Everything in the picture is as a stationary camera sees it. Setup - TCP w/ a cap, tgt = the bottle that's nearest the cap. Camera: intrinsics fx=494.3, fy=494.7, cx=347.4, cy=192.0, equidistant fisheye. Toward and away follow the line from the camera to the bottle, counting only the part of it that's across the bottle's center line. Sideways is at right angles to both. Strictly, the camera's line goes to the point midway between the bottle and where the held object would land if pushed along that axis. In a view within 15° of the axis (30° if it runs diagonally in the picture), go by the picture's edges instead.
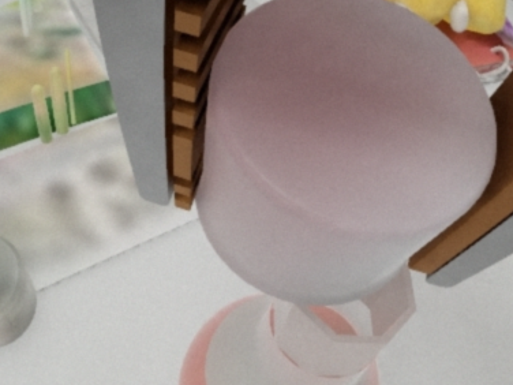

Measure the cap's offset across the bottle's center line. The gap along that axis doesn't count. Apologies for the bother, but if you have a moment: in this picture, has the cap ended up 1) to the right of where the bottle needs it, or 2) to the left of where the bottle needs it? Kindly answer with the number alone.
2
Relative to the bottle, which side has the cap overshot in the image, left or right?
Left
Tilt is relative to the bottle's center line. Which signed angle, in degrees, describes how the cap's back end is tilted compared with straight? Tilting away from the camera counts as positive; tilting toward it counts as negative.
-12°
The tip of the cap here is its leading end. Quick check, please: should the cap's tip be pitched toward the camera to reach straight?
Yes
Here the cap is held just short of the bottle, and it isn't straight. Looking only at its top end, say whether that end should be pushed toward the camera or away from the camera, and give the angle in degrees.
Away from the camera, 12°
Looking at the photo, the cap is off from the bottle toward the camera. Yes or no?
Yes
